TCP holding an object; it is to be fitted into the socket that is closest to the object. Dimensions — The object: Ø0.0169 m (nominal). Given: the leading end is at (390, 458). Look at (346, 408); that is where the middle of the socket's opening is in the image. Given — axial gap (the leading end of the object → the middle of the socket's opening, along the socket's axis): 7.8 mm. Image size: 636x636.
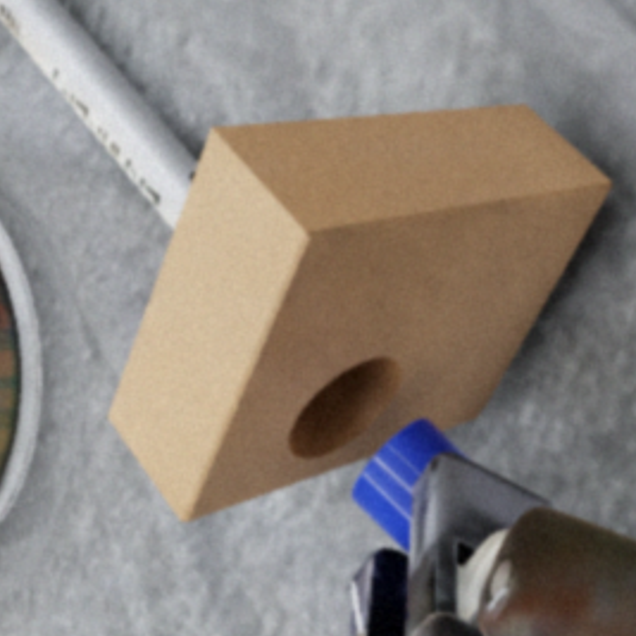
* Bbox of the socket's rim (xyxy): [288, 357, 401, 458]
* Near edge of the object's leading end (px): (381, 446)
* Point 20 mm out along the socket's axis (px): (425, 503)
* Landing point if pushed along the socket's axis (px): (360, 423)
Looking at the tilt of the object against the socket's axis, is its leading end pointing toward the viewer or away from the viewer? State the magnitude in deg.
Toward, 8 deg
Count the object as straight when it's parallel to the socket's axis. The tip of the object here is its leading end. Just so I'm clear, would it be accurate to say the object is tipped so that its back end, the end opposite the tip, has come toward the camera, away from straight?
No
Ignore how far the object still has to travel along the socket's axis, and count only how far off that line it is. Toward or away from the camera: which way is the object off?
Away from the camera
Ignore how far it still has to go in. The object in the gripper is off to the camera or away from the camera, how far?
Away from the camera, 7.4 mm.
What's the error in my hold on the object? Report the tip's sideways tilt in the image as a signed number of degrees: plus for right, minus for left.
-6°
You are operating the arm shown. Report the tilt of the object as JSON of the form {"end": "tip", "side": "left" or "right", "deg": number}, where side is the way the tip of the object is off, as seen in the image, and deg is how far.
{"end": "tip", "side": "left", "deg": 6}
